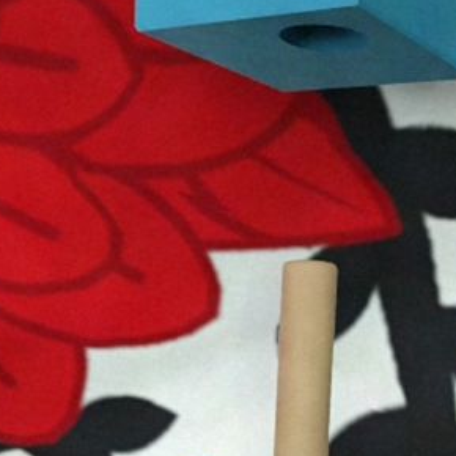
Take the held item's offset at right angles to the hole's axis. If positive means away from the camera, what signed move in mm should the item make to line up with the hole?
-4 mm
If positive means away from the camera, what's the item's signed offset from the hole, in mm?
+4 mm
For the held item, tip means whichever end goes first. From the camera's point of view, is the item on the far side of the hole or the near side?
The far side
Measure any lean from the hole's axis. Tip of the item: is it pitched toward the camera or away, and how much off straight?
Away, 4°
